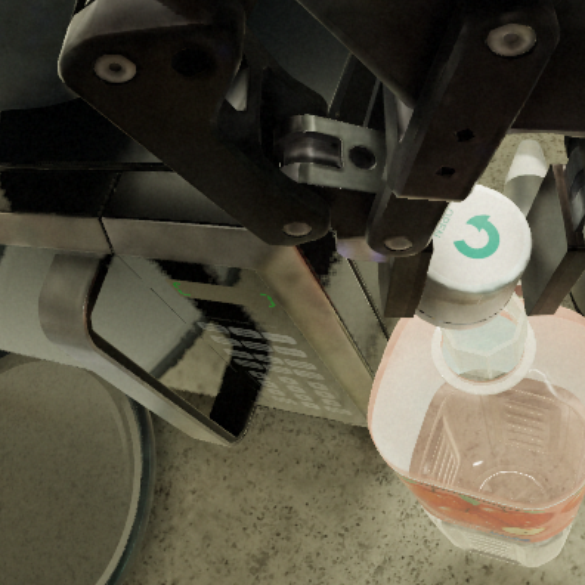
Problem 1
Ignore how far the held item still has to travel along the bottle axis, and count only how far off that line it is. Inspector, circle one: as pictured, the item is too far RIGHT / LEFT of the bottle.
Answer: Left

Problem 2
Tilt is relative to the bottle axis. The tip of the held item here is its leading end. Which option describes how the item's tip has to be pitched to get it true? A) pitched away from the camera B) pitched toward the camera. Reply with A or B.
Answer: B

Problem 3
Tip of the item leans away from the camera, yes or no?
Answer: Yes

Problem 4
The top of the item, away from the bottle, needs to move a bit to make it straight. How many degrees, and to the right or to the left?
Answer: 14.1° to the left

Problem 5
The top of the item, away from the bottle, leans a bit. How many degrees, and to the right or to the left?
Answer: 14.1° to the right

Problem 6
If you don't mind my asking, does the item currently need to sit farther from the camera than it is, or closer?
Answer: closer

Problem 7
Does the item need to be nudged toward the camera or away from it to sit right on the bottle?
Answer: Toward it
